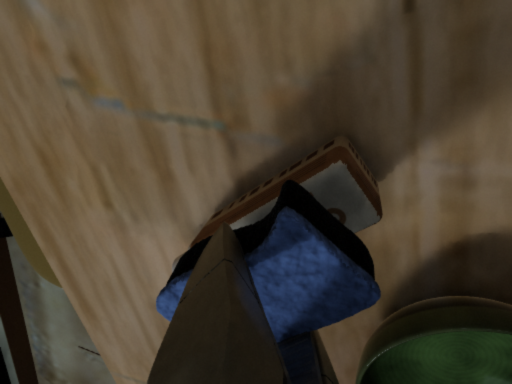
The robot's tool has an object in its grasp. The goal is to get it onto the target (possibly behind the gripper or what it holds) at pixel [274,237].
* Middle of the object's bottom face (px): (266, 254)
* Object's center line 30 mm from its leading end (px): (261, 285)
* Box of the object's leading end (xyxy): [182, 181, 365, 318]
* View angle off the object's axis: 38 degrees
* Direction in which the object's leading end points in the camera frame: [0.14, -0.44, 0.89]
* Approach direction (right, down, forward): [0.25, -0.44, 0.86]
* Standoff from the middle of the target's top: 34.3 mm
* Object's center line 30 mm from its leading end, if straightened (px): (255, 285)
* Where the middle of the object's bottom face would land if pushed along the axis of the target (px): (277, 227)

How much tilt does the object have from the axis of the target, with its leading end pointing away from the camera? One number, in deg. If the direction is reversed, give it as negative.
+2

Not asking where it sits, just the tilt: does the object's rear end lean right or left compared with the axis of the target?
Right

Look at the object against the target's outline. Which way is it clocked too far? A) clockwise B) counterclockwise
B

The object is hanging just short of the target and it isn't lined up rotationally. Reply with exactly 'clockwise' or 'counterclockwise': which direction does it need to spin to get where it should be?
clockwise

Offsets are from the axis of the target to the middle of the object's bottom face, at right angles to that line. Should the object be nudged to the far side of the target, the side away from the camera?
Yes

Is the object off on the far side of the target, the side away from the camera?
No
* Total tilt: 7 degrees
